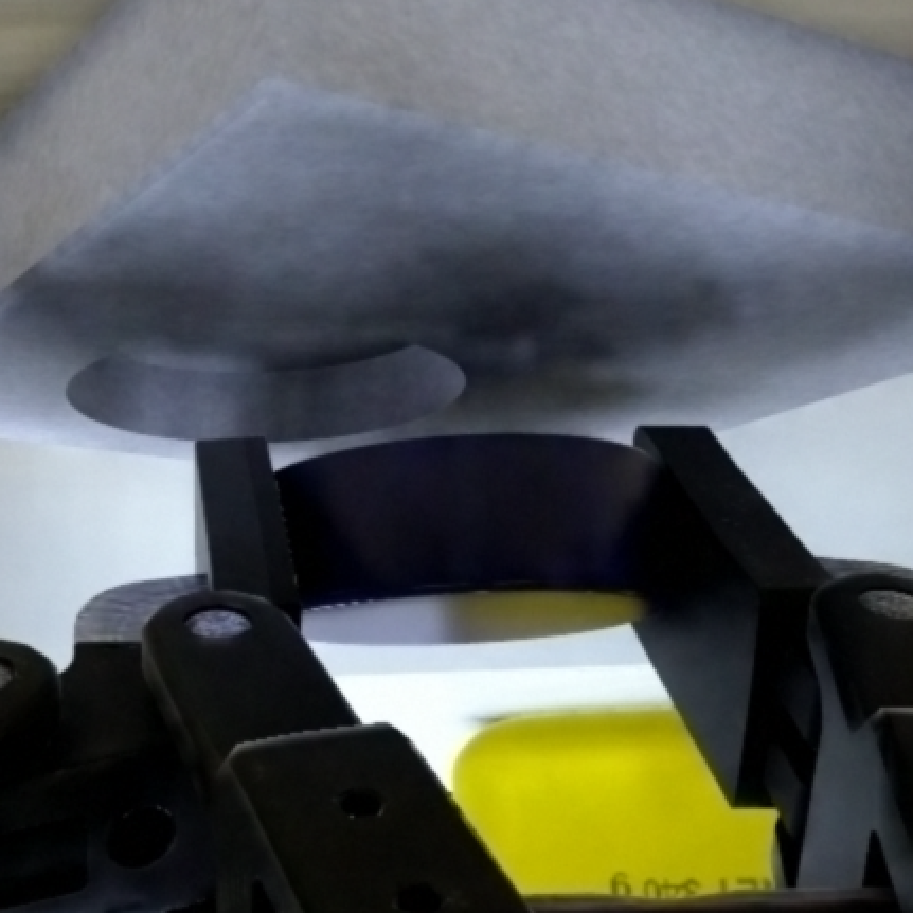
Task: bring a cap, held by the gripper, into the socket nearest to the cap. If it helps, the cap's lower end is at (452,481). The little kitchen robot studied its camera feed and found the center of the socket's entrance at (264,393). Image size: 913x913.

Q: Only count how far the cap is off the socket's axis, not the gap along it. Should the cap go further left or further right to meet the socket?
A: left
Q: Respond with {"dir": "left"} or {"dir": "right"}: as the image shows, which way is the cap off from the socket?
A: {"dir": "right"}
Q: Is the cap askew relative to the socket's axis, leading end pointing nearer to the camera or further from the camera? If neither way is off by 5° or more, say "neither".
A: neither
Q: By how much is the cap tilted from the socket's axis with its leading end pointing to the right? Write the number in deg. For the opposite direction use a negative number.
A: -1
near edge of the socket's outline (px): (249,331)
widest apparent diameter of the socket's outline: 397 px
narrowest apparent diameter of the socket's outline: 112 px
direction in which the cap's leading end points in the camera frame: [-0.03, -0.96, 0.27]
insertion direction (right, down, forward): [-0.01, -0.96, 0.27]
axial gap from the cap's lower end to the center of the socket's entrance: 10 mm
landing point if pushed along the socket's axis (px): (446,390)
